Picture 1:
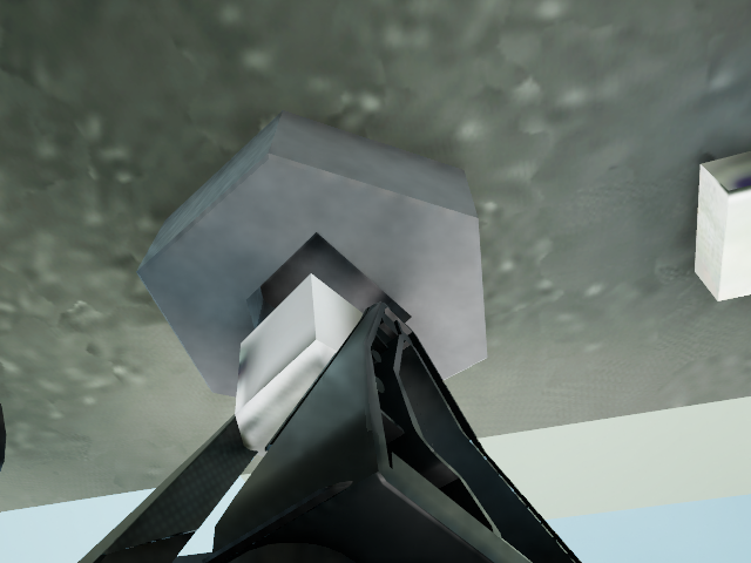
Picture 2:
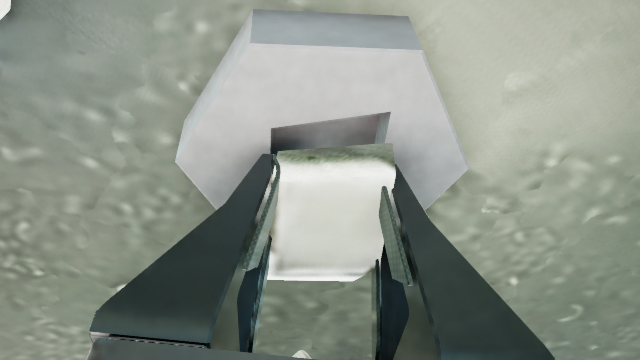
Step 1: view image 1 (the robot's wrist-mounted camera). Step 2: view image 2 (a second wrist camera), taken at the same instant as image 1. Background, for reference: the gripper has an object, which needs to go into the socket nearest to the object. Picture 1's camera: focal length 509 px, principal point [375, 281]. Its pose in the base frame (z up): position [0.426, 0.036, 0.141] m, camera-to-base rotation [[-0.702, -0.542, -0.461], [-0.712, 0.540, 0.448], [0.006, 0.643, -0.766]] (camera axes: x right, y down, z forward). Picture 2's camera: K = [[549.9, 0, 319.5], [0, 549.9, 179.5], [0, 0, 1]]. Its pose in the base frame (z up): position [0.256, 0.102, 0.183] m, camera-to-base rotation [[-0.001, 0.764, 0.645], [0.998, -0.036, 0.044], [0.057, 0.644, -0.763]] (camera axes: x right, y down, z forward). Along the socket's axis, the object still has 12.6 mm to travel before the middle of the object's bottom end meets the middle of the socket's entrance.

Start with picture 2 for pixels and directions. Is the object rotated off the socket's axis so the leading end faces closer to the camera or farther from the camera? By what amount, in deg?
farther, 5 deg

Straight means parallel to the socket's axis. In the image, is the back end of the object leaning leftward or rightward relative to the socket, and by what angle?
Leftward, 6°

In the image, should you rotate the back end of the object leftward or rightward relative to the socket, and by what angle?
Rightward, 6°

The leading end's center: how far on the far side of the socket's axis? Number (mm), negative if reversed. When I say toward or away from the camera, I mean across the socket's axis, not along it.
0.3
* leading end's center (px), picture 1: [320, 355]
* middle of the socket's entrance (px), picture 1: [325, 319]
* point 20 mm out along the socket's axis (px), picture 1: [319, 379]
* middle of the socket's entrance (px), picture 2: [326, 165]
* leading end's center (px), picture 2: [329, 192]
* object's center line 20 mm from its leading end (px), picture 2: [326, 235]
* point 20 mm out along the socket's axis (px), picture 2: [330, 208]
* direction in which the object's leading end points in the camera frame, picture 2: [0.06, -0.58, 0.81]
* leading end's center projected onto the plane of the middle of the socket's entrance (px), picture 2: [326, 166]
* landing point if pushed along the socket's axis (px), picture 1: [323, 319]

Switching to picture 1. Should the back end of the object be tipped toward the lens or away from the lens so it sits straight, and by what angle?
Away from the lens, 2°

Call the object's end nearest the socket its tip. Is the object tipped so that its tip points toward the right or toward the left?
Its tip points toward the left.

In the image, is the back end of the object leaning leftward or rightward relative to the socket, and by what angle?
Rightward, 8°
